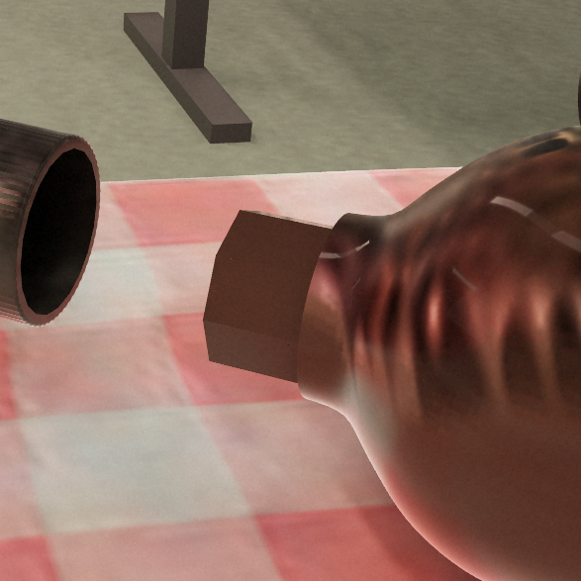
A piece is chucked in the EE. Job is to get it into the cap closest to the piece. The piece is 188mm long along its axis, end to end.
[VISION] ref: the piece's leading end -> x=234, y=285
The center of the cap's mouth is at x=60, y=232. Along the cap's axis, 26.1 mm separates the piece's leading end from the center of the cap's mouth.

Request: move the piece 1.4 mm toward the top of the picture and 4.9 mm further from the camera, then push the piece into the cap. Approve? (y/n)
No. That move goes the wrong way. Move the piece 1.4 mm toward the top of the picture and 4.9 mm nearer to the camera. Then push it straight in.
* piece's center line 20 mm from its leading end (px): x=369, y=315
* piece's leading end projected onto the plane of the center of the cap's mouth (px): x=70, y=245
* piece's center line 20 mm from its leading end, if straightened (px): x=369, y=318
